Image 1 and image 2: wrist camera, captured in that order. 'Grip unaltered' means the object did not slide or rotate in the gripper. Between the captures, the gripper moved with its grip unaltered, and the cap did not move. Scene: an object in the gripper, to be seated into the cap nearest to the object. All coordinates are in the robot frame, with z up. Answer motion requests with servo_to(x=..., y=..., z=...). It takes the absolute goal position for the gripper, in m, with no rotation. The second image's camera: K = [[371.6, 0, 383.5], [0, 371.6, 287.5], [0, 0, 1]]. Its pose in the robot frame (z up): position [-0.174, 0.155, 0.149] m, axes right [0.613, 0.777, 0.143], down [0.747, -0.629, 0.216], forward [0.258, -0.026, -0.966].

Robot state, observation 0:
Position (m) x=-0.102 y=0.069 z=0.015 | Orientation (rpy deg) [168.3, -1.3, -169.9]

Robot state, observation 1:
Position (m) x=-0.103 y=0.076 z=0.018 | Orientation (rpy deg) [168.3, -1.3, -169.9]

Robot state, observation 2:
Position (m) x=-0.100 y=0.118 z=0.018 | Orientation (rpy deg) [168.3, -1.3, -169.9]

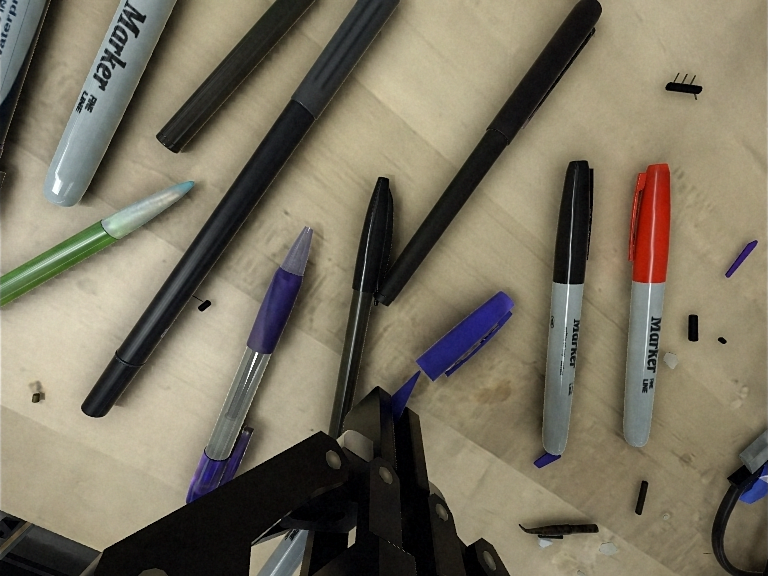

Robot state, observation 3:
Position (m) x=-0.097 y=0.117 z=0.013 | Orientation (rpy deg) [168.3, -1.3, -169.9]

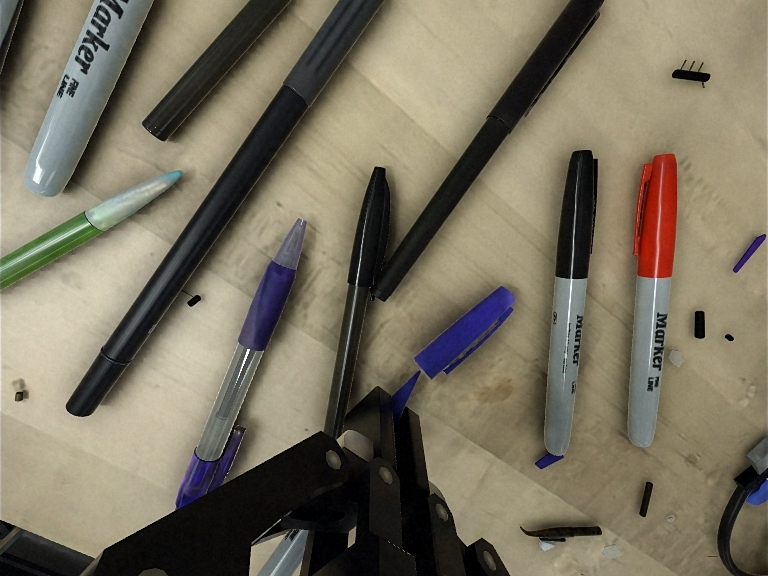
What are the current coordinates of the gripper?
x=-0.097 y=0.117 z=0.013
